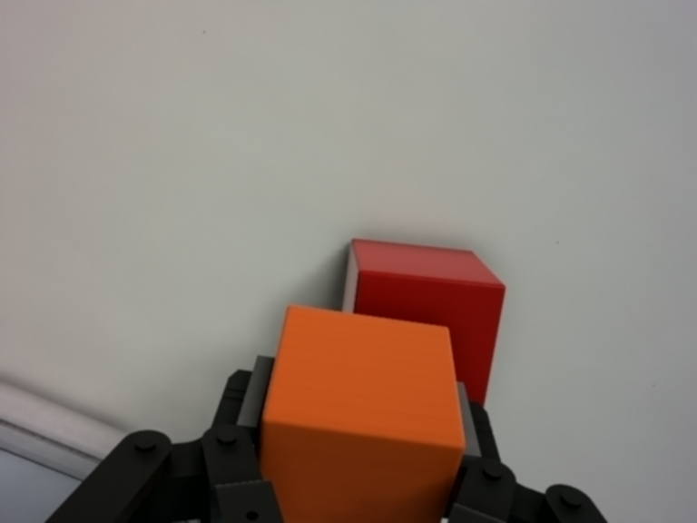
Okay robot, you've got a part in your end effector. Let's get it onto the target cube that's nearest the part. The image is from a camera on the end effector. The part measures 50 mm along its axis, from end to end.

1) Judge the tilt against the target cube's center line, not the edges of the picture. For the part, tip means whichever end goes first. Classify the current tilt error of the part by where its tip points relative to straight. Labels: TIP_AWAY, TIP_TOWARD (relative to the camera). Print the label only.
TIP_TOWARD
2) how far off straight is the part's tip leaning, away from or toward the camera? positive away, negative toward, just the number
-13.7°
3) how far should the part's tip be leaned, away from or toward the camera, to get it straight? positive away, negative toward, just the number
+13.7°
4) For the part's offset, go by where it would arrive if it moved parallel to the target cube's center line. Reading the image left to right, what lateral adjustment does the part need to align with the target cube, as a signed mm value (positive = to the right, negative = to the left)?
+24 mm
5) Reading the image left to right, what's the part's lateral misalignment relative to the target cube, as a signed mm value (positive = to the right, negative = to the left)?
-24 mm
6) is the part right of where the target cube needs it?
no
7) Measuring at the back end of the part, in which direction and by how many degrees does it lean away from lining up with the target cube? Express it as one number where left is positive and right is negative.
+8.8°
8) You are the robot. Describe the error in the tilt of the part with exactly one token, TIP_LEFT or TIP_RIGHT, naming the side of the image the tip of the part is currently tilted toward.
TIP_RIGHT
